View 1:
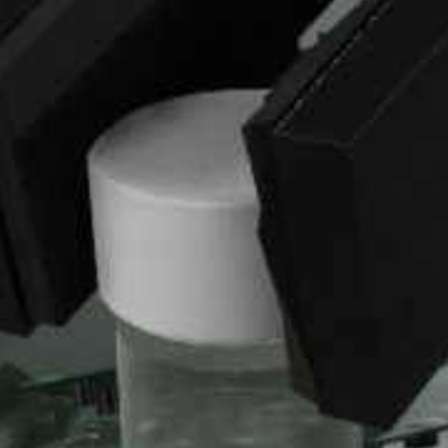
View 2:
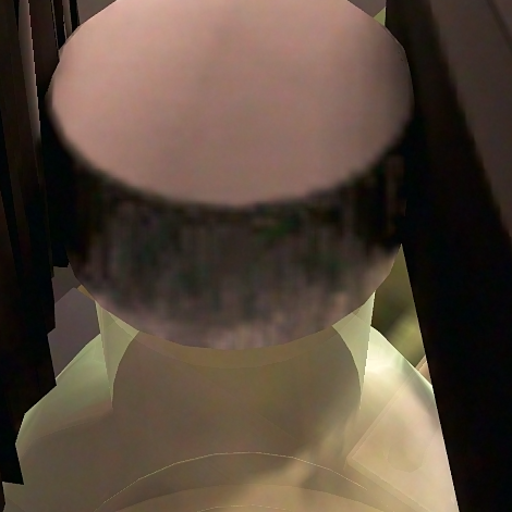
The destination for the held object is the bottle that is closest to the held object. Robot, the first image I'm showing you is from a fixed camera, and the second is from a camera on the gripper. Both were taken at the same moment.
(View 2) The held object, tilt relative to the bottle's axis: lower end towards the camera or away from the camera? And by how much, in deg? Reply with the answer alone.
2.4° towards
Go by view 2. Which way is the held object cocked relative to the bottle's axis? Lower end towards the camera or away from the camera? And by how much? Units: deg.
2.4° towards
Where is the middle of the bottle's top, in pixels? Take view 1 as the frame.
(238, 317)
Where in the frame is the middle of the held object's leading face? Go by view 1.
(238, 284)
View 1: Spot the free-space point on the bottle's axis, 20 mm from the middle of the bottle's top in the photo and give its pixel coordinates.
(232, 106)
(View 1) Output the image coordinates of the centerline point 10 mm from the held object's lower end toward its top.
(232, 182)
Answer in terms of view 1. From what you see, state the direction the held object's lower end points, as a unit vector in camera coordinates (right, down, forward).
[0.08, 0.89, 0.44]
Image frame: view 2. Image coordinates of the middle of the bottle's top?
(234, 243)
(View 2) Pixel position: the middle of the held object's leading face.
(233, 218)
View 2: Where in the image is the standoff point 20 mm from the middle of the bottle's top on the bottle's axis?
(231, 43)
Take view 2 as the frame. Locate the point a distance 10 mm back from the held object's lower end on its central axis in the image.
(232, 117)
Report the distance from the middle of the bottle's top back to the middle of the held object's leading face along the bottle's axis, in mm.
3.1
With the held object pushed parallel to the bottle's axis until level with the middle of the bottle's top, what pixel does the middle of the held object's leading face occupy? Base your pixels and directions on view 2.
(233, 245)
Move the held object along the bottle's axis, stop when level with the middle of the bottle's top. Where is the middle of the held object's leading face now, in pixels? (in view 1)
(239, 316)
